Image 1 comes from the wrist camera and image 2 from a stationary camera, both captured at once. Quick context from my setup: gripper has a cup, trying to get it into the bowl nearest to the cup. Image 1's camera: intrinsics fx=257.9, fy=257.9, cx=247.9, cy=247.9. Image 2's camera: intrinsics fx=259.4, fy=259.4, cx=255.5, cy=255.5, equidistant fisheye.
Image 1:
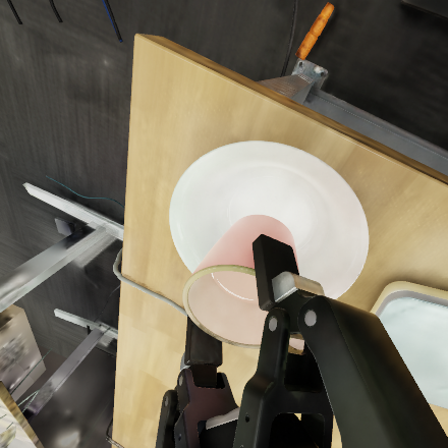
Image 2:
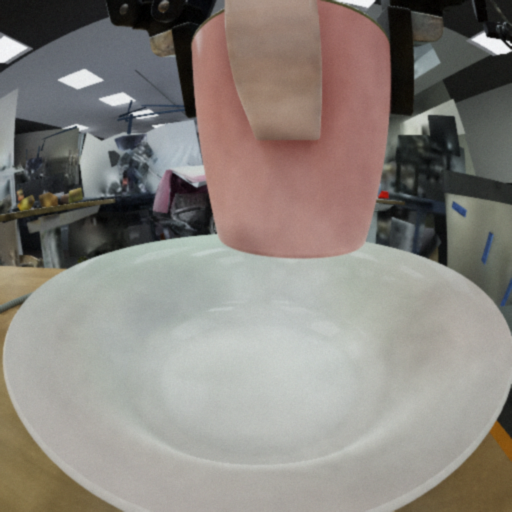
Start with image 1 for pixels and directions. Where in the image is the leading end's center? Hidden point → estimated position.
(261, 242)

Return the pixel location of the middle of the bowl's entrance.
(259, 245)

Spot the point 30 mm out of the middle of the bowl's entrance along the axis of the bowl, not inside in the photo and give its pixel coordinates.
(250, 269)

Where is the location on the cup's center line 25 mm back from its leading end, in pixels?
(254, 264)

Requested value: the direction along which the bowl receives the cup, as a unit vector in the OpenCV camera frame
[0.26, -0.57, 0.78]

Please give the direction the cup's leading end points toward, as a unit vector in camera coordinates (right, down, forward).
[0.21, -0.59, 0.78]

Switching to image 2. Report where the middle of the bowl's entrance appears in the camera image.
(258, 269)

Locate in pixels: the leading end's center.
(291, 238)

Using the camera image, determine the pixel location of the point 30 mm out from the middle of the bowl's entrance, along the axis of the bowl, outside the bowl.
(258, 181)

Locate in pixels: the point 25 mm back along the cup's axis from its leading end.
(293, 163)

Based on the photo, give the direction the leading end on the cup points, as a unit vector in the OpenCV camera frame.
[0.01, 0.95, 0.30]

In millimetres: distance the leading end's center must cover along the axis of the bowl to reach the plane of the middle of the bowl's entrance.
10.8 mm

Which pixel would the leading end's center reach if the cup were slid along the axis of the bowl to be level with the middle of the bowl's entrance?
(290, 268)

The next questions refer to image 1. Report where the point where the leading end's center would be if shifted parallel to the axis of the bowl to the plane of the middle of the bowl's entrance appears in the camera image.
(264, 235)

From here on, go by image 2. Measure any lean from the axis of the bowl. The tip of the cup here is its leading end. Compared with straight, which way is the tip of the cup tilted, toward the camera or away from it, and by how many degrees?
Away from the camera, 3°

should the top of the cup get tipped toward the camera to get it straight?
no

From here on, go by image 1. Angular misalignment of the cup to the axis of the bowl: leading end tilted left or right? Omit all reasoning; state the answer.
Left

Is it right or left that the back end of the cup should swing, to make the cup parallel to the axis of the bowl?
Left
